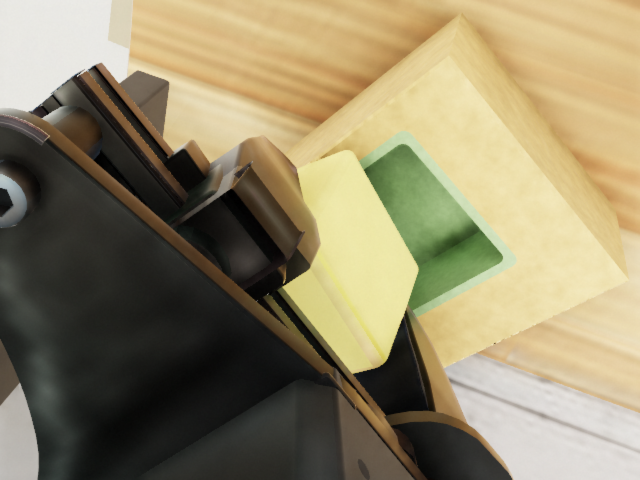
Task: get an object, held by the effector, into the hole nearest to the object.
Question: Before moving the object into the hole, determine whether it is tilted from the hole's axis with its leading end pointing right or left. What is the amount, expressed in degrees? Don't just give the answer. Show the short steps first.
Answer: Leading end at (328, 228)
20 mm back along its center line: (296, 287)
If it were straight, that would be at (303, 284)
The difference has a component of 5.7 px left
At about 5.42 px/mm, that's 5.7 / 5.42 = 1.1 mm
Its rear end leans asin(1.1 / 20) = 3° that way, so its leading end points right
Answer: 3° right
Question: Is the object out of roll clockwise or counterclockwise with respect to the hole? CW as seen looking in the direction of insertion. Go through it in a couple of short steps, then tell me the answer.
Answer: Across its leading end, its midline runs from (292, 168) to (362, 283)
Matched to the hole, that would run from (279, 175) to (375, 278)
So it's rolled about 13° clockwise
Answer: Clockwise
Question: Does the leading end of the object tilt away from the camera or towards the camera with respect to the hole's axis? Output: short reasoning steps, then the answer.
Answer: If it were straight, the object would be seen about 35° from end-on
It's seen about 39° from end-on
Its rear end leans 39 - 35 = 4° away from the camera, so its leading end points towards the camera
Answer: Towards
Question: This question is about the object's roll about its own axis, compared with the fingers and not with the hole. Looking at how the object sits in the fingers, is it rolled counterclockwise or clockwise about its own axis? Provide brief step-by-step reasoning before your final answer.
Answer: Across its leading end, its midline runs from (292, 168) to (362, 283)
Square in the fingers, that would run from (285, 171) to (368, 281)
So it's rolled about 6° clockwise
Answer: Clockwise
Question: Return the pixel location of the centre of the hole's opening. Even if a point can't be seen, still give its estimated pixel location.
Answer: (395, 240)
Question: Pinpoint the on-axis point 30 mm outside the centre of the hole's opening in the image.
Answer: (367, 333)
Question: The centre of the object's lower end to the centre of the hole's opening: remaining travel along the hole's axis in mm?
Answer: 1.5 mm
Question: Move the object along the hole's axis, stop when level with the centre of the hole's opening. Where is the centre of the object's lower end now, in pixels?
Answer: (330, 224)
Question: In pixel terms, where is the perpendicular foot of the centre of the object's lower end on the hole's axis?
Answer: (394, 244)
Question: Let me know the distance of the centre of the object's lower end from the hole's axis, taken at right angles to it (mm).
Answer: 13.9
